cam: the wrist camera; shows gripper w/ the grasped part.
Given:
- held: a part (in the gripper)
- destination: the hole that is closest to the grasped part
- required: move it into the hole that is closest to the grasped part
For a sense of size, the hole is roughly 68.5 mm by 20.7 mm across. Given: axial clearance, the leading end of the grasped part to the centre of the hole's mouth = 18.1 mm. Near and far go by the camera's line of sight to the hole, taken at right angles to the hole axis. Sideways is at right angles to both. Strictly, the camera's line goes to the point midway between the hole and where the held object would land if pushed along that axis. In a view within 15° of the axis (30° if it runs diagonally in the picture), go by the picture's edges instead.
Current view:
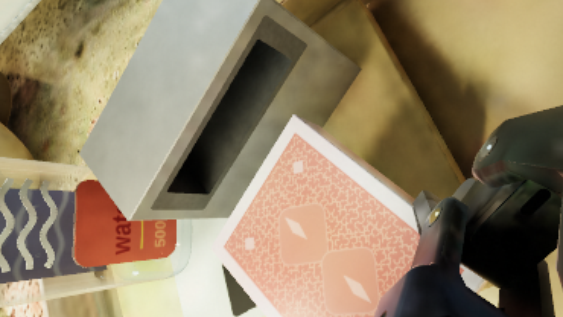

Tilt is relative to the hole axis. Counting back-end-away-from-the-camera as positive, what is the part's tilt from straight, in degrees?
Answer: -3.9 degrees
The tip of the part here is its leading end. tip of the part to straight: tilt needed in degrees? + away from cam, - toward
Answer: -3.9°
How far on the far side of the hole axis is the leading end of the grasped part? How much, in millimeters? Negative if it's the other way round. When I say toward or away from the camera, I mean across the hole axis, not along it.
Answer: 20.2
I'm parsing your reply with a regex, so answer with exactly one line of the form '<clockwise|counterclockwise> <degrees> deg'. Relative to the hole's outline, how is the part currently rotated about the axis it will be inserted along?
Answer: clockwise 1.9 deg
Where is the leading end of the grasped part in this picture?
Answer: (265, 185)
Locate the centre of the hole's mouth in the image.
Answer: (230, 124)
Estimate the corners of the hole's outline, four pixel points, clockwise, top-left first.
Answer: (257, 38), (293, 60), (208, 194), (165, 192)
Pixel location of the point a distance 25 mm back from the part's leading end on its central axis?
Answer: (302, 221)
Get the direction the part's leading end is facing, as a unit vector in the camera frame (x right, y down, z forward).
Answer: [-0.72, -0.55, 0.43]
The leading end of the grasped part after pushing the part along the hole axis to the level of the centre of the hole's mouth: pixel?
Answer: (240, 160)
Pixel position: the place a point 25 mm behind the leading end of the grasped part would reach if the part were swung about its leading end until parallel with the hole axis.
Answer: (303, 223)
